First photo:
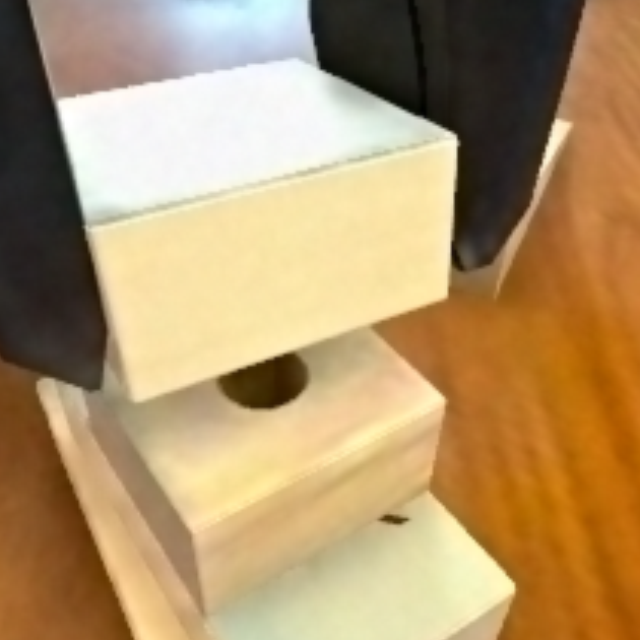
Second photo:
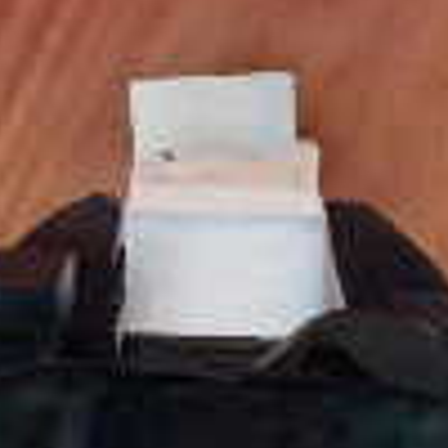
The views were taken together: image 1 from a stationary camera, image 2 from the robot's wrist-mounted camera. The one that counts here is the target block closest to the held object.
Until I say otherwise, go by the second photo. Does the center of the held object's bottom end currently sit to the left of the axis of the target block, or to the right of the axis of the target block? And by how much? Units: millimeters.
0.2 mm right
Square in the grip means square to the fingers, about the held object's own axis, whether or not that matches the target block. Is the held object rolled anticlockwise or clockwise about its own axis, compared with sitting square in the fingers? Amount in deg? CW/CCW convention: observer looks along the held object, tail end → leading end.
0°
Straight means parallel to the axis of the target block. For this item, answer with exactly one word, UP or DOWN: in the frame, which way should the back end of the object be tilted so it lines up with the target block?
UP
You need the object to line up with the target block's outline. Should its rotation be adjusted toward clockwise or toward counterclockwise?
It should be adjusted toward counterclockwise.
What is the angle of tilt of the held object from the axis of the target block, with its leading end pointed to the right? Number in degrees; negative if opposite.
0
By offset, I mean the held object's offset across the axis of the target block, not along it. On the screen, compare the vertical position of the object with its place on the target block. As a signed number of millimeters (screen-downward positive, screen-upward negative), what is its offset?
+2.7 mm
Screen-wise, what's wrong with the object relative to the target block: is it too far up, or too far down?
It's too far down on the screen.
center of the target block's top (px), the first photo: (255, 373)
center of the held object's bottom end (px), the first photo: (237, 277)
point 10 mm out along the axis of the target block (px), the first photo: (252, 299)
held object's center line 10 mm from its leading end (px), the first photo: (224, 180)
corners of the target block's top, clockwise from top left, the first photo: (66, 347), (301, 260), (451, 399), (190, 534)
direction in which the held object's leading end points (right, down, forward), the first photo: [0.03, 0.79, 0.61]
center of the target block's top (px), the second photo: (221, 245)
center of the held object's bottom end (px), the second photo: (222, 272)
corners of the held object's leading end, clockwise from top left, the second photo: (131, 184), (318, 190), (308, 355), (130, 349)
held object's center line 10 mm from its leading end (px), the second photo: (222, 293)
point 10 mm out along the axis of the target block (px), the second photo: (221, 255)
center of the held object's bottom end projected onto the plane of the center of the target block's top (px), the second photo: (222, 260)
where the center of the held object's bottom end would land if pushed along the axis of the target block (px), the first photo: (242, 358)
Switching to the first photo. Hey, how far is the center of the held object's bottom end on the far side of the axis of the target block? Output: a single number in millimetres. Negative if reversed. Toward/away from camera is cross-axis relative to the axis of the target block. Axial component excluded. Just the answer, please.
2.4
